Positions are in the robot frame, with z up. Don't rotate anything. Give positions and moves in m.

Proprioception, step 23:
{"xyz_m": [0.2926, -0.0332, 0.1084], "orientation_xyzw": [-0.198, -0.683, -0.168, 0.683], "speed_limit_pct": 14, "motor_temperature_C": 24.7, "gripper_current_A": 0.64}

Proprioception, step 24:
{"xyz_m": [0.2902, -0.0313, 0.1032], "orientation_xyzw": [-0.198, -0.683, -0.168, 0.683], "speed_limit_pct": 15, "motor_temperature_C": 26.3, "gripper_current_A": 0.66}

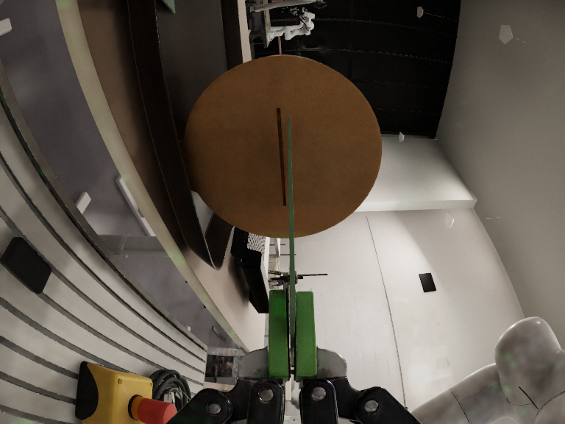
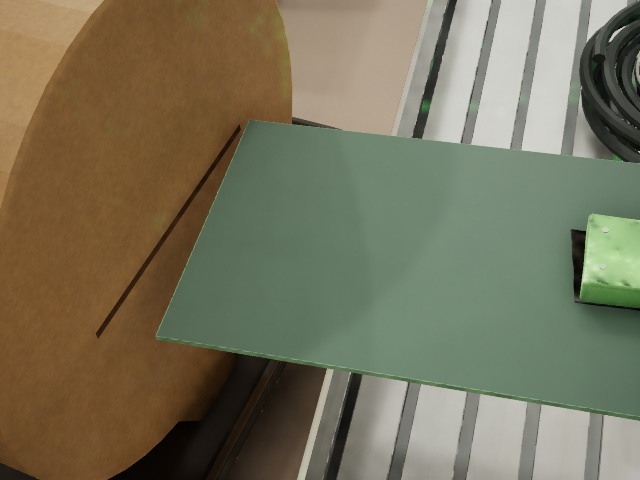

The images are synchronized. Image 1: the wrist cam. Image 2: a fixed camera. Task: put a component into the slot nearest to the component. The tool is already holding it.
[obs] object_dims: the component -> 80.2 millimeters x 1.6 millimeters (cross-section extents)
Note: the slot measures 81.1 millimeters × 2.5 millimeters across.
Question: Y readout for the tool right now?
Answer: -0.0313
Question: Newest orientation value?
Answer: [-0.198, -0.683, -0.168, 0.683]
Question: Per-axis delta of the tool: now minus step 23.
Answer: [-0.0024, 0.0019, -0.0052]
